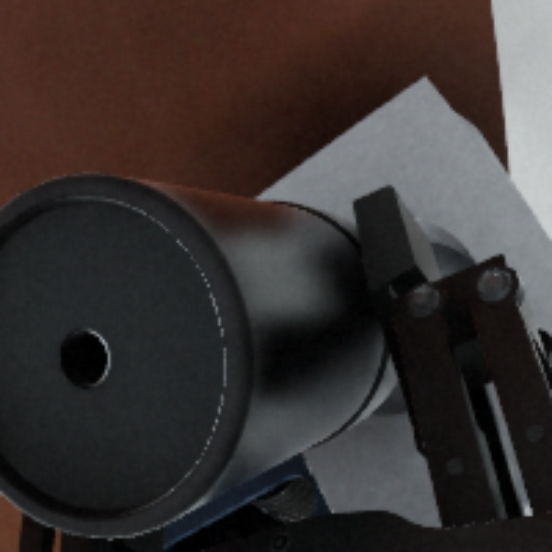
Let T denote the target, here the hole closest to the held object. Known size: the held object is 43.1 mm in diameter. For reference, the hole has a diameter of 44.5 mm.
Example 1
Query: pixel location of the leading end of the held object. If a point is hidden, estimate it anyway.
(298, 323)
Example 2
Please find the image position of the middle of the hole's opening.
(385, 313)
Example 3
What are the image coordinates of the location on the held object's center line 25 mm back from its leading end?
(249, 331)
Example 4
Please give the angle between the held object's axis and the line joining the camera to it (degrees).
19
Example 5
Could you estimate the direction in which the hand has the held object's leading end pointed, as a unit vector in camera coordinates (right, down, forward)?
[0.34, -0.13, 0.93]
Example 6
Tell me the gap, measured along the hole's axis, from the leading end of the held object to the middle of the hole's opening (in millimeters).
27
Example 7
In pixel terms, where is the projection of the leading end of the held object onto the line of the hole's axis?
(339, 275)
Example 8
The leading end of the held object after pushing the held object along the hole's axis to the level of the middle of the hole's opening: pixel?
(350, 354)
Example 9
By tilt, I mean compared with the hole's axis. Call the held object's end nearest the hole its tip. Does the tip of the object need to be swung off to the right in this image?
Yes.
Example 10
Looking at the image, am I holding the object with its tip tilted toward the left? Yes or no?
Yes
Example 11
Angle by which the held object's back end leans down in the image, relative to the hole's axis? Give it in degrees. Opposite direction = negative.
+18
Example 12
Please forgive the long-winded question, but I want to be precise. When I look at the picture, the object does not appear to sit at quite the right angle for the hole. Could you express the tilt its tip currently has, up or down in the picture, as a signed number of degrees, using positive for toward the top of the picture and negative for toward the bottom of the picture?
+18°
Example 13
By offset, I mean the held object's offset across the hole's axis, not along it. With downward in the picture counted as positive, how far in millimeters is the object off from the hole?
+8 mm
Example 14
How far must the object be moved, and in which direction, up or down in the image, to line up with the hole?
8 mm up
